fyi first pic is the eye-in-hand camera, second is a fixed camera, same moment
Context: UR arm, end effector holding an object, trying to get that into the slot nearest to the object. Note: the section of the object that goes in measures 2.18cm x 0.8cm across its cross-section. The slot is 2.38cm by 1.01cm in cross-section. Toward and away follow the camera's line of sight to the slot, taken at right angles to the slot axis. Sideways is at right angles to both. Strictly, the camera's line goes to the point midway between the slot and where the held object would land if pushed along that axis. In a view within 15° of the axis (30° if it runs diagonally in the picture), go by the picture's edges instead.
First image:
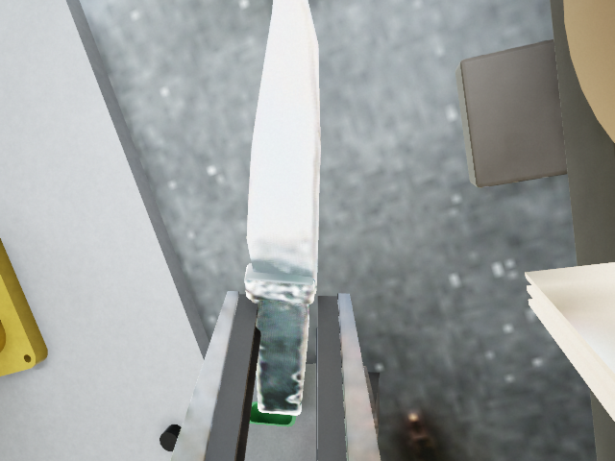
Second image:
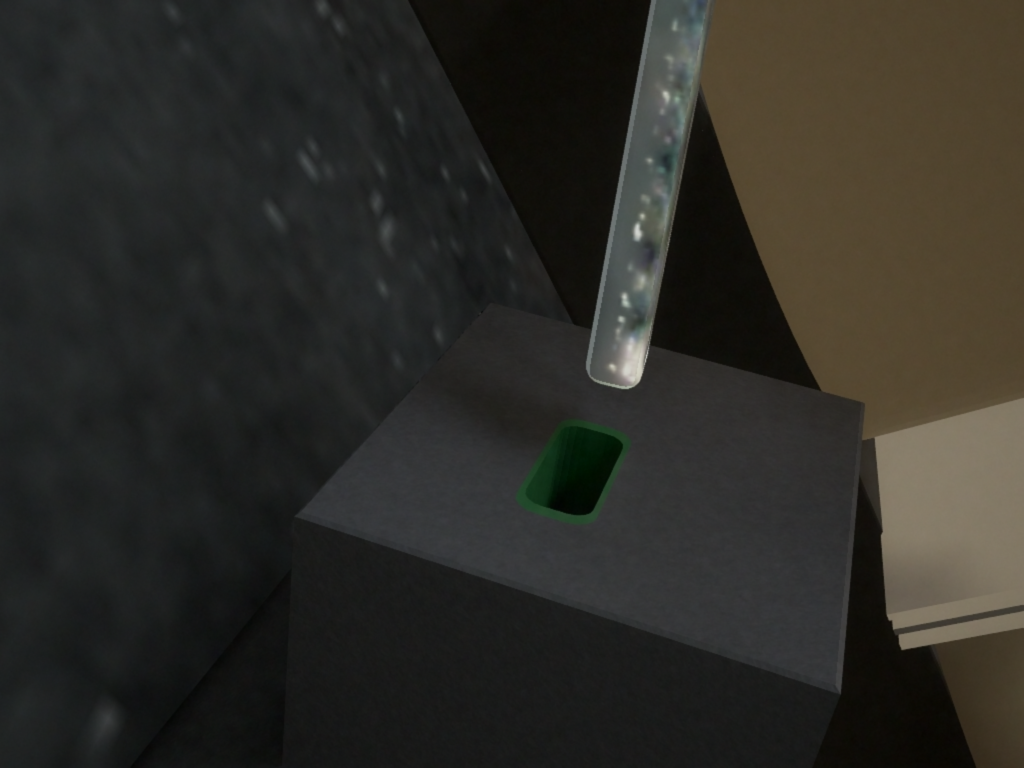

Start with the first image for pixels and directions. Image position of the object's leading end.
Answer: [280, 408]
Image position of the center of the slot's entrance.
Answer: [271, 413]
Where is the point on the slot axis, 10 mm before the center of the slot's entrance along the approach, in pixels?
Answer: [266, 405]
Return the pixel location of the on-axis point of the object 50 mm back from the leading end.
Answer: [280, 354]
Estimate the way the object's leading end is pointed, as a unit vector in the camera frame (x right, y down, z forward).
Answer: [-0.04, 0.73, 0.68]
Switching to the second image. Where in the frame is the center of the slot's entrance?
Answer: [576, 467]
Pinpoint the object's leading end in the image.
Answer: [615, 375]
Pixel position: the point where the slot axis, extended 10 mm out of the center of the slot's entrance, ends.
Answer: [587, 410]
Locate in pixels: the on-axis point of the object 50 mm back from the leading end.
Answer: [681, 27]
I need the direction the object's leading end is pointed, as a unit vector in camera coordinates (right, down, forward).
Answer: [-0.16, 0.96, 0.25]
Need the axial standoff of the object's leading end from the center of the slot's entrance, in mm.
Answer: 12 mm
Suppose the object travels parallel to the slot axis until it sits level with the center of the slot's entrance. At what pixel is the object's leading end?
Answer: [601, 443]
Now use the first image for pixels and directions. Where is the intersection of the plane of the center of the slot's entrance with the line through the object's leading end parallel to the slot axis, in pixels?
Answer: [285, 418]
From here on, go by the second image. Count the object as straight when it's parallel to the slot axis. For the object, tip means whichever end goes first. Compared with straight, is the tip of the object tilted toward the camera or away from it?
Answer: The tip is tilted 14° toward the camera.
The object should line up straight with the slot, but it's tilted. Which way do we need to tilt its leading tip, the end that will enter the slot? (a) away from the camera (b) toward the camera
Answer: a
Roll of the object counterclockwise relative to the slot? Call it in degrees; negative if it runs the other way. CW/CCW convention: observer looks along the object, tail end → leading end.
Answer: 6
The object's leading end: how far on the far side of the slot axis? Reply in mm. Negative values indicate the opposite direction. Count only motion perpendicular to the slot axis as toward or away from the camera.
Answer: 8
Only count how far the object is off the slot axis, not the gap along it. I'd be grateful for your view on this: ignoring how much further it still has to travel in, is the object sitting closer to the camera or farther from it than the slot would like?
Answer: farther
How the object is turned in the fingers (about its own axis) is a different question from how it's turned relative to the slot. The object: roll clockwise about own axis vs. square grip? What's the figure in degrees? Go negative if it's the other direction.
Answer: 3
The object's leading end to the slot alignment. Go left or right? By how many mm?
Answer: left, 3 mm
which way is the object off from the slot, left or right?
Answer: right
